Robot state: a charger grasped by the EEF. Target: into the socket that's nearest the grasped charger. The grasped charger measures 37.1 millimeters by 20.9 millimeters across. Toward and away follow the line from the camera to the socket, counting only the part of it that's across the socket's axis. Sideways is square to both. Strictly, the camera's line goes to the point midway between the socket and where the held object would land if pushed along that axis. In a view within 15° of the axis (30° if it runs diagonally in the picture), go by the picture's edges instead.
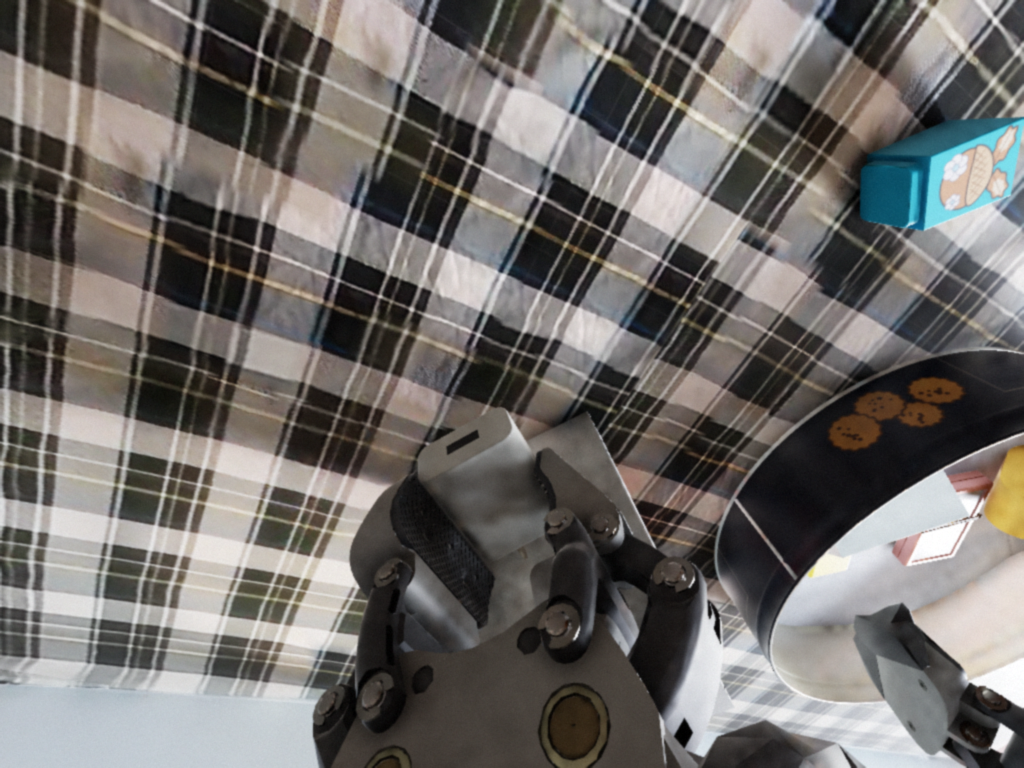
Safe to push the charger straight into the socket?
No. Roll the charger 5 degrees clockwise, as seen from its back end. Shift the charger 6.3 mm right and 18.6 mm closer to the camera. Then guide it straight in.
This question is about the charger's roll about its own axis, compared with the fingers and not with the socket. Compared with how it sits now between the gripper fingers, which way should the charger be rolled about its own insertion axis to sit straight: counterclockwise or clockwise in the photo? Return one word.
clockwise
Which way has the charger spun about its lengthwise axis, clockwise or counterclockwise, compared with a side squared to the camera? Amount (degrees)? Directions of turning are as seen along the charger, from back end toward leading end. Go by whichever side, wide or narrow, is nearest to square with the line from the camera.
Clockwise, 14 degrees
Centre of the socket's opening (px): (576, 572)
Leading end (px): (538, 547)
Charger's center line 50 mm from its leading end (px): (481, 468)
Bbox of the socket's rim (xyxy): [528, 529, 631, 618]
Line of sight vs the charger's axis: 43 degrees
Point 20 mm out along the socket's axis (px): (554, 542)
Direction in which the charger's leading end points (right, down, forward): [0.45, 0.76, 0.47]
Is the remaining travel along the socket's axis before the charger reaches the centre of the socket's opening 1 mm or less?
No
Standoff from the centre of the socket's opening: 3.1 mm
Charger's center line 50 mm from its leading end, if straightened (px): (479, 469)
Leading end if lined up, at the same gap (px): (573, 567)
